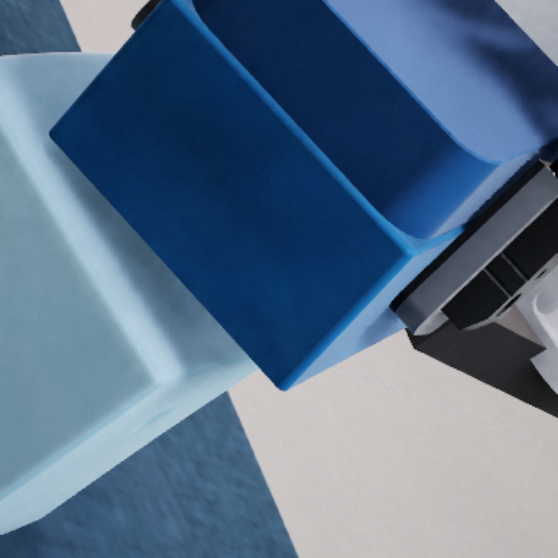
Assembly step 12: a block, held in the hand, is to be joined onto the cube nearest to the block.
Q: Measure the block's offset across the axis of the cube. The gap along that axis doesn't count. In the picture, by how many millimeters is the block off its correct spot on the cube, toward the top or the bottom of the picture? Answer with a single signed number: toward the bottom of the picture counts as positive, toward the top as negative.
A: +15 mm
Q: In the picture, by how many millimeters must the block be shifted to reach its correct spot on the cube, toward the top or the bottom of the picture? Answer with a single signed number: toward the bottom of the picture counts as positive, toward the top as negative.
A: -15 mm
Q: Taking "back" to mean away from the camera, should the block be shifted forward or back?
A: forward
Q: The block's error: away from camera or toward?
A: Away from the camera.
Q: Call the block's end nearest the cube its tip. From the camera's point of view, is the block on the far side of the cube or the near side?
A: The far side
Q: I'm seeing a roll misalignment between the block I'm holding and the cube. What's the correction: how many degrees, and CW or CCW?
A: 2° CW
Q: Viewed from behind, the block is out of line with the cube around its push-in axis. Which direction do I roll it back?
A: Clockwise
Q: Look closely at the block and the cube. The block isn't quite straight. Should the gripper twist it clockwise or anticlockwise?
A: clockwise
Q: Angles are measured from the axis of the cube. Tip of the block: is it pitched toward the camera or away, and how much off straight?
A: Away, 7°
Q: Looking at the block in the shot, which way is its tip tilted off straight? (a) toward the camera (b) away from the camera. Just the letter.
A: b
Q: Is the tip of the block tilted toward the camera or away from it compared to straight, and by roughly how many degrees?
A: Away from the camera, 7°
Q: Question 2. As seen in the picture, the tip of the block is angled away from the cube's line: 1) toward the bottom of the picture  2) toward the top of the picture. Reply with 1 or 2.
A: 1
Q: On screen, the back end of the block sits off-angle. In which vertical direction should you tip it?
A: Down
